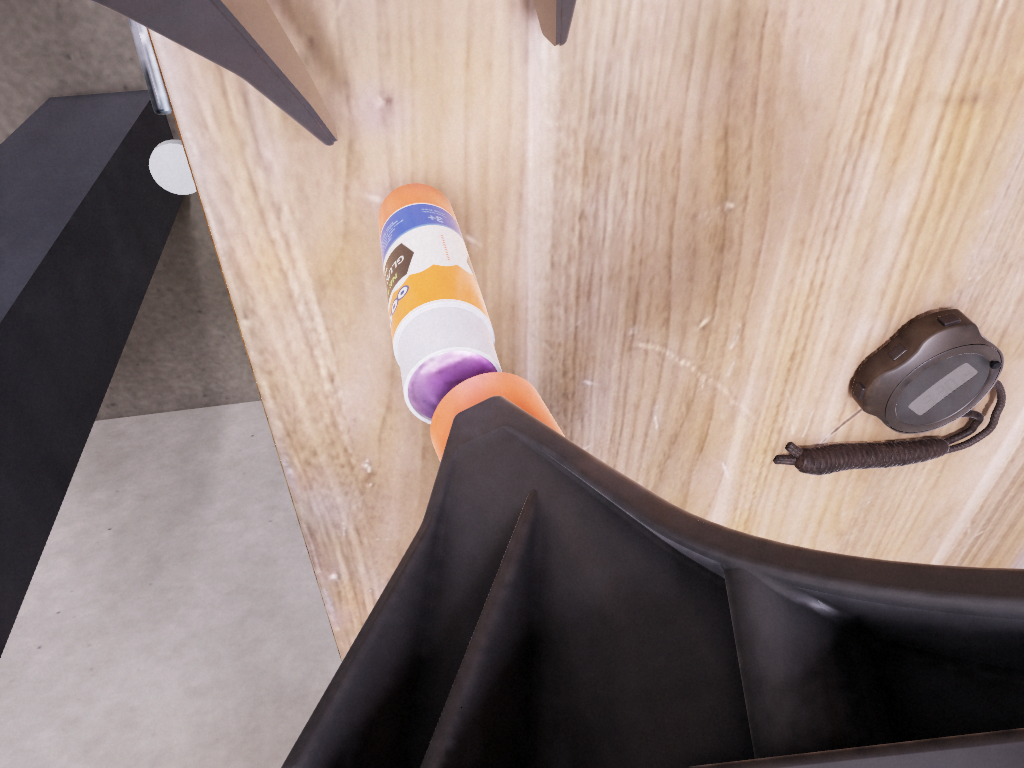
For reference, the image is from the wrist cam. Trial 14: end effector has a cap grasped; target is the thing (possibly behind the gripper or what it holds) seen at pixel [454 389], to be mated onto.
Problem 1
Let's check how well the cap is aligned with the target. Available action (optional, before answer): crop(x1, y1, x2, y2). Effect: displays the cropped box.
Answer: crop(350, 290, 570, 510)
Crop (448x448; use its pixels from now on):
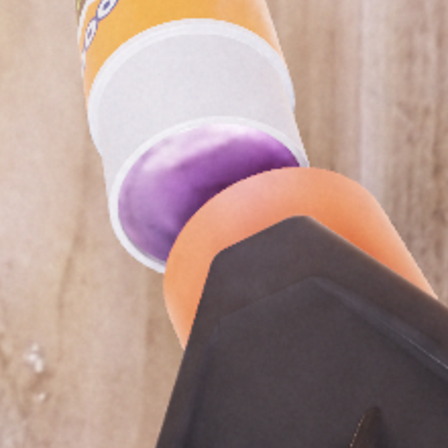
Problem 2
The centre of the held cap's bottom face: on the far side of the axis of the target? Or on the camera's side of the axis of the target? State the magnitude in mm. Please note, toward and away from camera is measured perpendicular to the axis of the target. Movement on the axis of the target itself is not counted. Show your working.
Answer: Leading end at (279, 269), target at (213, 202)
Gap along the axis ≈ 11.9 mm
Pushed straight on, it lands at (262, 204)
Its miss has a component of 14.2 px away from the camera
Scale that way ≈ 6.45 px/mm
Offset = 14.2 / 6.45 = 2.2 mm
Answer: far side, 2.2 mm
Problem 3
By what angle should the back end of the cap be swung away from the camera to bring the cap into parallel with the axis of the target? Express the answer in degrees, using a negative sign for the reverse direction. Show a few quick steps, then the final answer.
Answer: Leading end at (279, 269)
10 mm back along its center line: (306, 320)
If it were straight, that would be at (296, 329)
The difference has a component of 5.3 px towards the camera
At about 6.57 px/mm, that's 5.3 / 6.57 = 0.8 mm
Its back end leans asin(0.8 / 10) = 5° that way, so its leading end points away from the camera
Answer: 5
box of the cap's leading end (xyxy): [163, 167, 391, 364]
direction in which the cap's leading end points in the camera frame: [-0.31, -0.51, 0.80]
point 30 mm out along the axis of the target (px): (253, 382)
